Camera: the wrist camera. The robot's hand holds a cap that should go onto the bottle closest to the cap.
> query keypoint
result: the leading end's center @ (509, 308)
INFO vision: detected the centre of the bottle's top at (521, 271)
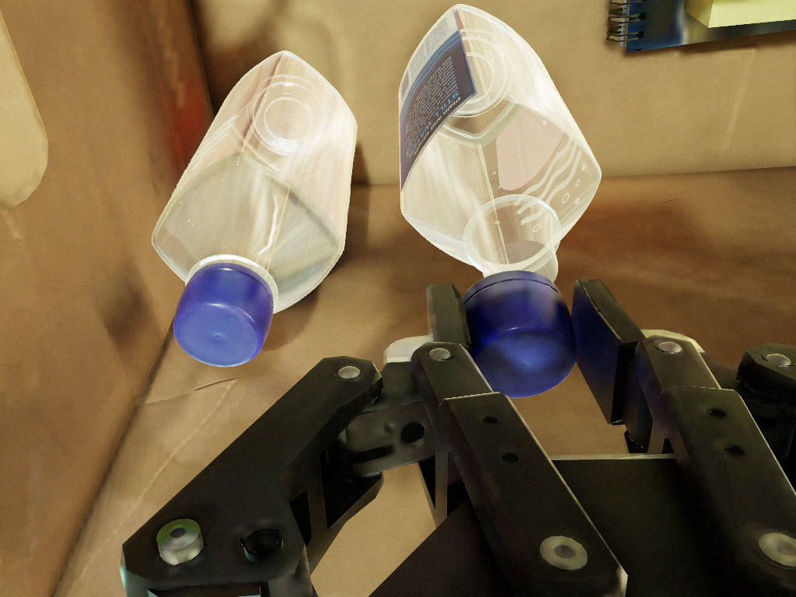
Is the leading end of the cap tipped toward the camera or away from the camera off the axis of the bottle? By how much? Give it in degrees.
4° toward
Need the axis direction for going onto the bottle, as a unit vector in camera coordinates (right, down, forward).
[-0.01, -0.62, 0.78]
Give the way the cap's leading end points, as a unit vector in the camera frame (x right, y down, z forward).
[-0.02, -0.67, 0.74]
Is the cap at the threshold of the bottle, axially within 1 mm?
No
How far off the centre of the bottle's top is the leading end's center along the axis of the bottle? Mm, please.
17.8 mm
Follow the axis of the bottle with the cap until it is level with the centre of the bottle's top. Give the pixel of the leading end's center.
(500, 271)
